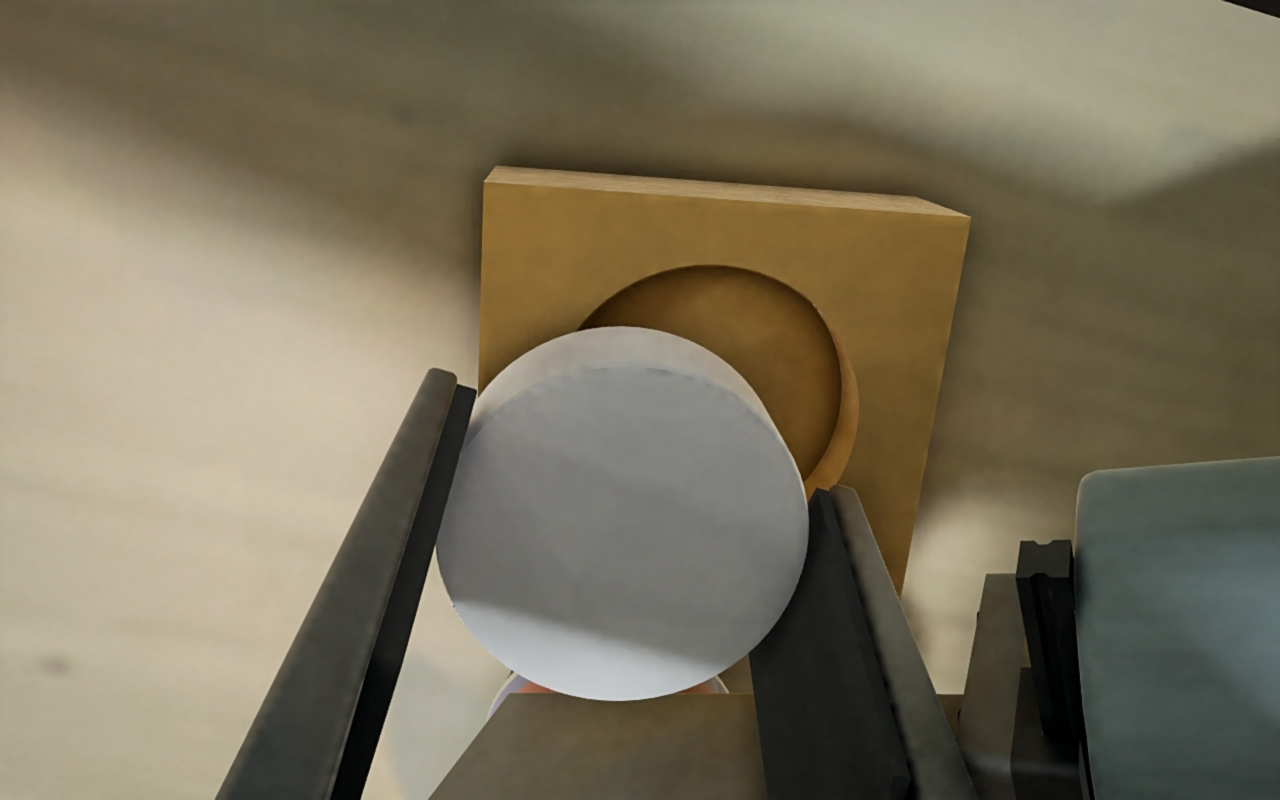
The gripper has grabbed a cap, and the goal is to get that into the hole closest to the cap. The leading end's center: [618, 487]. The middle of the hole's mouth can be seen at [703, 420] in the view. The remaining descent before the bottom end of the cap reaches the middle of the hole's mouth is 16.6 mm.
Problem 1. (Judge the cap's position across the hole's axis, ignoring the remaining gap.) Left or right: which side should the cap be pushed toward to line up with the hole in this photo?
right
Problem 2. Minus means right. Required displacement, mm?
-16.3 mm
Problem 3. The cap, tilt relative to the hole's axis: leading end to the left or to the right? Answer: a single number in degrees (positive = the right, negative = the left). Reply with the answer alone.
0
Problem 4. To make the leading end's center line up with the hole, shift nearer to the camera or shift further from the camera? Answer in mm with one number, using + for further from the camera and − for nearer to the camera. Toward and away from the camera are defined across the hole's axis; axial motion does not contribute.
-1.1
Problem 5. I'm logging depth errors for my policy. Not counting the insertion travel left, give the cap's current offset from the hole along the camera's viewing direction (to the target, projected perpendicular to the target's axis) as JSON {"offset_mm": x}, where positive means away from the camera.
{"offset_mm": 1.1}
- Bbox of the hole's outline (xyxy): [545, 264, 858, 561]
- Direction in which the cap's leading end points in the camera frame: [-0.06, -0.32, 0.95]
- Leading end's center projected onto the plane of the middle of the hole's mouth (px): [614, 448]
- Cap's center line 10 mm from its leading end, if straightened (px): [621, 514]
